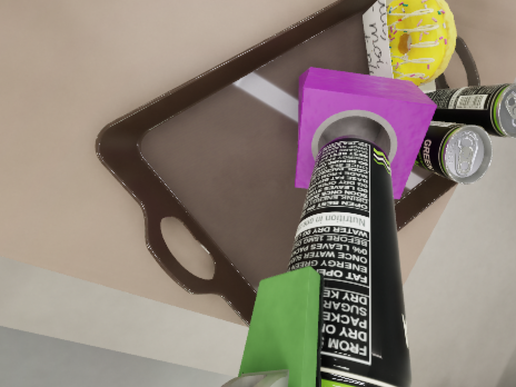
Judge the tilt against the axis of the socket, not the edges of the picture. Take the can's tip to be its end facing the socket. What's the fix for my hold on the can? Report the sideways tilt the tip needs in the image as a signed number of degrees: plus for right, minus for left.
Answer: -9°

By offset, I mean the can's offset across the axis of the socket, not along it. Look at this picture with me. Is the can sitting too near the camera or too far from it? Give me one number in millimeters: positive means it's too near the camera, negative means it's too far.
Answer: -3.1 mm

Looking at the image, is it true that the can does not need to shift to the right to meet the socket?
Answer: No

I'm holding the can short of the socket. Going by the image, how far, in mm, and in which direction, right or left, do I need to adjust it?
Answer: 1.7 mm, right

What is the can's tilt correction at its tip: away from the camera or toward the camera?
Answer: The tip needs 7° away from the camera.
